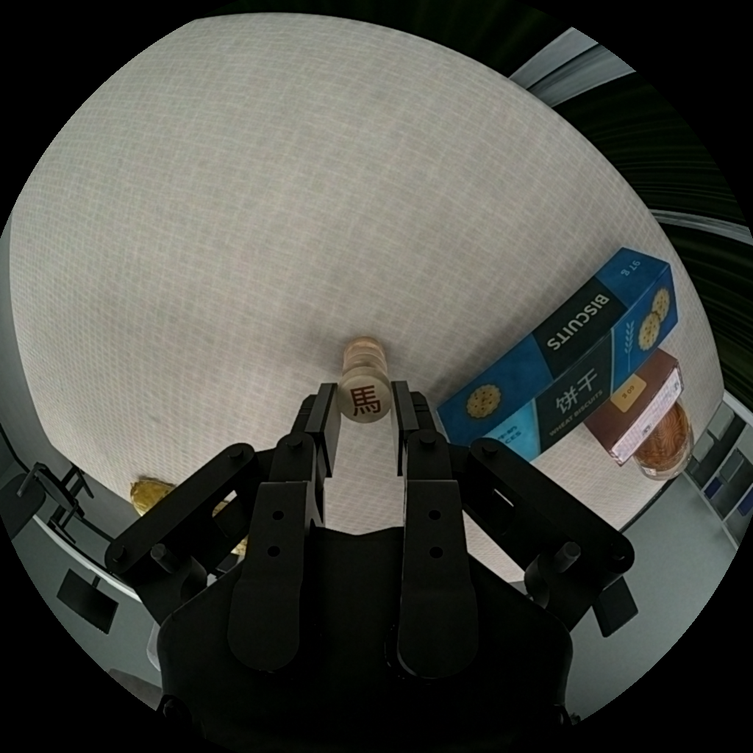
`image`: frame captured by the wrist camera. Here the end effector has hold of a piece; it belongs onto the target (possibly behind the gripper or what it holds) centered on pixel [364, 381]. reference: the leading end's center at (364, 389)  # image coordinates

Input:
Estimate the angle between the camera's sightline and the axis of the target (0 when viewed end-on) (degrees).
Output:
30

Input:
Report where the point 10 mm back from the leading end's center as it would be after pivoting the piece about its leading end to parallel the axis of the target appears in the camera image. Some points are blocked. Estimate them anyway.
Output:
(364, 401)

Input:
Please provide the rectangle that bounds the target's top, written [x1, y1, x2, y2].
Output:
[341, 360, 387, 400]

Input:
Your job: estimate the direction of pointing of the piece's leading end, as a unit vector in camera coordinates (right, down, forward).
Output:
[-0.02, -0.44, 0.90]

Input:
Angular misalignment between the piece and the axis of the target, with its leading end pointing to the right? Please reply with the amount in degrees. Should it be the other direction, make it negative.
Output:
0

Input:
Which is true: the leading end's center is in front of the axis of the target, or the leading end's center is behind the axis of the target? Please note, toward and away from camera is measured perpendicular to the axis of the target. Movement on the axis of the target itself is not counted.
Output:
in front

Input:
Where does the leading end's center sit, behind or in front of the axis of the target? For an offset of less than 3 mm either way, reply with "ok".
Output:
in front

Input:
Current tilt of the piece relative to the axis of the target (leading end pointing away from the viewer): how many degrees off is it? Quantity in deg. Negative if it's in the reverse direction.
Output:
2

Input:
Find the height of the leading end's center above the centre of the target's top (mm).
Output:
18

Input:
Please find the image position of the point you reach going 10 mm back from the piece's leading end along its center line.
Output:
(364, 400)

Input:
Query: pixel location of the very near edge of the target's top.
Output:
(364, 360)

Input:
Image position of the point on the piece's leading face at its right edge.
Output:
(391, 390)
